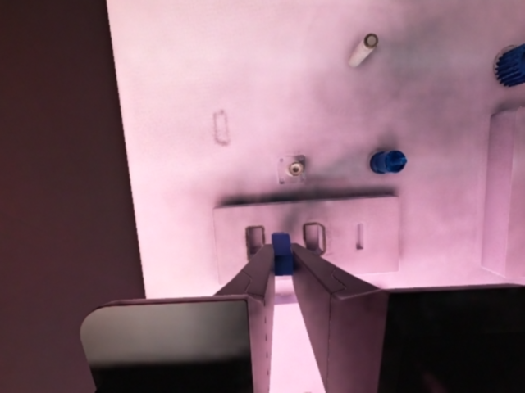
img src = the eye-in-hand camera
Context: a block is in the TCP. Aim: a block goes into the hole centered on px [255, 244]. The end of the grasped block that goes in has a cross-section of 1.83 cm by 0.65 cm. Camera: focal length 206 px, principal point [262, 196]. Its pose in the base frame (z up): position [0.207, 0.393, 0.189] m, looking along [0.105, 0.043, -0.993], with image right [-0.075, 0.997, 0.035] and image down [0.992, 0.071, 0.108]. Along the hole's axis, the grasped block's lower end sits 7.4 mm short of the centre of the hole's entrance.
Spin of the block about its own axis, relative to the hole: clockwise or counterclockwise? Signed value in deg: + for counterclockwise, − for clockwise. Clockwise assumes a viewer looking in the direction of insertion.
-2.0
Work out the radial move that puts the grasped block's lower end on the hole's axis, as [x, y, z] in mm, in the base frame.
[1.6, -13.4, 0.0]
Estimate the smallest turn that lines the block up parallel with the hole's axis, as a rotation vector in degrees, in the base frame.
[-2, 2, 0]
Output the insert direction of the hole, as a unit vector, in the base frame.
[0.00, 0.00, -1.00]
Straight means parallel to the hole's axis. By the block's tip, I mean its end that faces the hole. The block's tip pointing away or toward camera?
away
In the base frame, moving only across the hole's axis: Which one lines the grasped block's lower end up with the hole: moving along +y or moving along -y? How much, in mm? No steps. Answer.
-y, 13 mm
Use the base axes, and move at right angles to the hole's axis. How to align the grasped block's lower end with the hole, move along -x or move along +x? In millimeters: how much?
+x, 2 mm
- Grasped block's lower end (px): [278, 247]
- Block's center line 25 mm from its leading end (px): [283, 264]
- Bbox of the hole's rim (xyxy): [247, 227, 263, 260]
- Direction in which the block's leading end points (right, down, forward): [0.00, -0.07, 1.00]
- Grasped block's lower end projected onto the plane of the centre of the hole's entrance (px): [277, 243]
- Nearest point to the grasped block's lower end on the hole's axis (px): [255, 248]
